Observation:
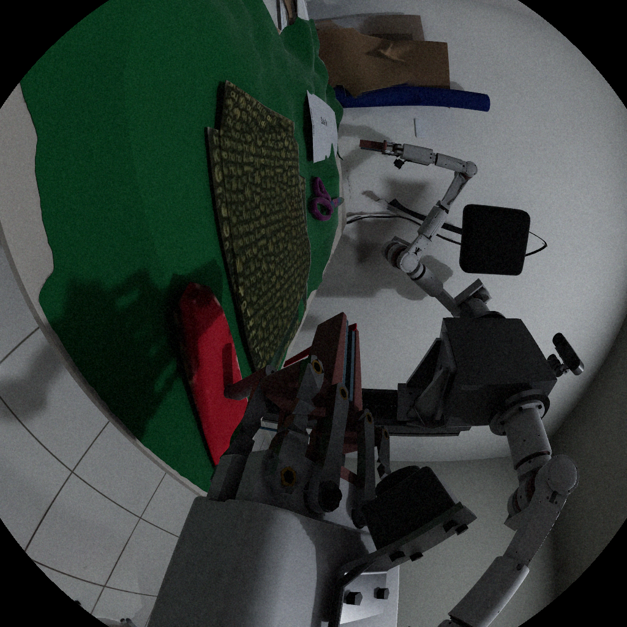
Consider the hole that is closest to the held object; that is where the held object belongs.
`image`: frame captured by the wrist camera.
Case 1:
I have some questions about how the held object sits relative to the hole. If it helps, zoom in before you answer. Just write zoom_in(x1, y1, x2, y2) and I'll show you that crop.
zoom_in(250, 310, 350, 410)
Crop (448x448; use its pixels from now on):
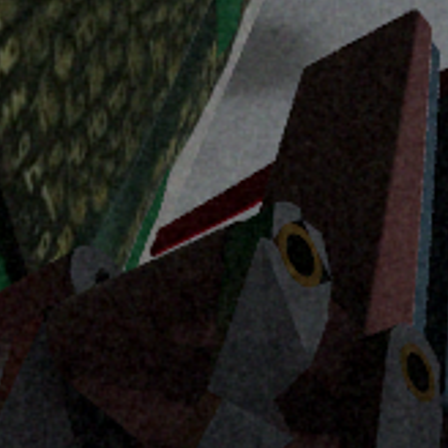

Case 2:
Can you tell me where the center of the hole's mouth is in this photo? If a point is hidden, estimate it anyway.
(100, 284)

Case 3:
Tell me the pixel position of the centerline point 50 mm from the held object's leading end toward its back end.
(405, 102)

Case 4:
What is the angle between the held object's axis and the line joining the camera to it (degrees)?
58.5°

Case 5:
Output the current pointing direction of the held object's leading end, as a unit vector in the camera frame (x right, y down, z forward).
[-0.79, 0.50, 0.34]

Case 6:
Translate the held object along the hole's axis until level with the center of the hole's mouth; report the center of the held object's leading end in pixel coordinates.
(107, 269)

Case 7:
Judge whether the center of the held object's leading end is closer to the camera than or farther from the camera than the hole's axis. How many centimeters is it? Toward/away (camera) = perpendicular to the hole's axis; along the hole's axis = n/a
Farther, 0.4 cm

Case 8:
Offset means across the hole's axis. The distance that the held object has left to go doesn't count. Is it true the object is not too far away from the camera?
No

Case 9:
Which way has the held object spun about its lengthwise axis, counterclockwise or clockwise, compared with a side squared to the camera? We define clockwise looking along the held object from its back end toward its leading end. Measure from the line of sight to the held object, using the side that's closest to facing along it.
Counterclockwise
